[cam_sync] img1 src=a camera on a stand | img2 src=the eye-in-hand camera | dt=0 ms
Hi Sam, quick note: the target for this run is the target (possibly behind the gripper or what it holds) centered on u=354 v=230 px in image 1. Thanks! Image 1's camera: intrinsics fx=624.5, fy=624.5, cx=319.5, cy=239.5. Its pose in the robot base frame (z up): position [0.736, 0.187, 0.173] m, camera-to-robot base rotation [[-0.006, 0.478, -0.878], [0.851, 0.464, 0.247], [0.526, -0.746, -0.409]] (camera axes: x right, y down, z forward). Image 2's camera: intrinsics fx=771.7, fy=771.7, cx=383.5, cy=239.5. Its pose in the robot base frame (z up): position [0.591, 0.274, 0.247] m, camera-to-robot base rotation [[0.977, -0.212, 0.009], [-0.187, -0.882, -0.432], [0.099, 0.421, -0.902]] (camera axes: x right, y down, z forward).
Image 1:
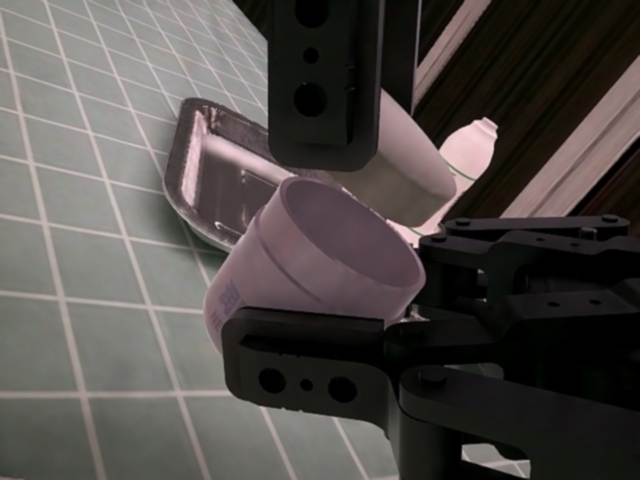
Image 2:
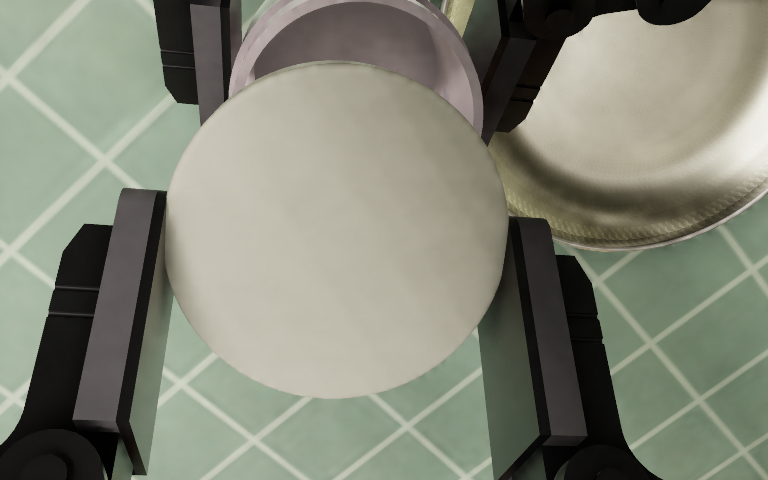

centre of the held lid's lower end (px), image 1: (351, 148)
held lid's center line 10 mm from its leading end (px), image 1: (379, 120)
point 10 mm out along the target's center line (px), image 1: (376, 200)
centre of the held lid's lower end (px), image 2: (335, 223)
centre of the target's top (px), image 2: (358, 123)
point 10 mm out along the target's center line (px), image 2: (362, 140)
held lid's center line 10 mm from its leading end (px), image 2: (339, 239)
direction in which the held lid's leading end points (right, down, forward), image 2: [-0.12, -0.26, 0.96]
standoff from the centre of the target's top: 16.1 mm
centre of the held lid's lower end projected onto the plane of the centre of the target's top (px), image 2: (332, 188)
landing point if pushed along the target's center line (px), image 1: (318, 197)
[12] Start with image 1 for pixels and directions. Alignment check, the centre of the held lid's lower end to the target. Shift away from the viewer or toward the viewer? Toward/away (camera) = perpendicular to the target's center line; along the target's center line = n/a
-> toward
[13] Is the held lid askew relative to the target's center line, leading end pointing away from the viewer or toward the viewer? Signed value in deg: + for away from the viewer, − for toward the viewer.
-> 0
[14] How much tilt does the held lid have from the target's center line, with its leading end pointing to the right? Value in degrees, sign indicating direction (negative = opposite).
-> -10
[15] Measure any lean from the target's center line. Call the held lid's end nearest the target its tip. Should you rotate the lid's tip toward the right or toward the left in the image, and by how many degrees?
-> Toward the right, 10°
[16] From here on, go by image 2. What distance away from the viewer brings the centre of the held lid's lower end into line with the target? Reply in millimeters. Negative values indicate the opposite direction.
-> -11.5
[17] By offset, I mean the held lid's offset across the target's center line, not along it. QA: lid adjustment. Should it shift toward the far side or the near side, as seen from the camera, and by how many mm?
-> Near side, 11.5 mm
